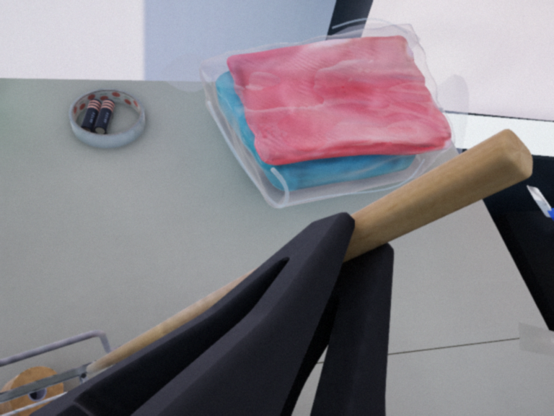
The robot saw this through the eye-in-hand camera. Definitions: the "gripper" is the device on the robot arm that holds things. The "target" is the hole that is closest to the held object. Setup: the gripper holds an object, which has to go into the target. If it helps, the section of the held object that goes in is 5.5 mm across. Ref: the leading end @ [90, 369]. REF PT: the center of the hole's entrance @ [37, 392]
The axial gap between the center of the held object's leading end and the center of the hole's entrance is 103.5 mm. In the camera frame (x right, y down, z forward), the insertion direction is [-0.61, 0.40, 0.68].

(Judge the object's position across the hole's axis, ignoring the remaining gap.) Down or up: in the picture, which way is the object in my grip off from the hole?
down
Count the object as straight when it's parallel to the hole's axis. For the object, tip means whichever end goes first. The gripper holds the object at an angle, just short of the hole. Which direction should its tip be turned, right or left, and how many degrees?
Left, 2.7 degrees
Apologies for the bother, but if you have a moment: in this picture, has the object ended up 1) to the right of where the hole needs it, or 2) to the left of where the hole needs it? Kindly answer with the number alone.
1
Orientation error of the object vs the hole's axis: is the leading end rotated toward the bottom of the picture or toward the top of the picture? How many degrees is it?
1.4° up
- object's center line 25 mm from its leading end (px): [105, 361]
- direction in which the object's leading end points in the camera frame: [-0.57, 0.39, 0.72]
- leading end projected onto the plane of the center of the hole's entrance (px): [39, 394]
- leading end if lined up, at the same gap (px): [88, 366]
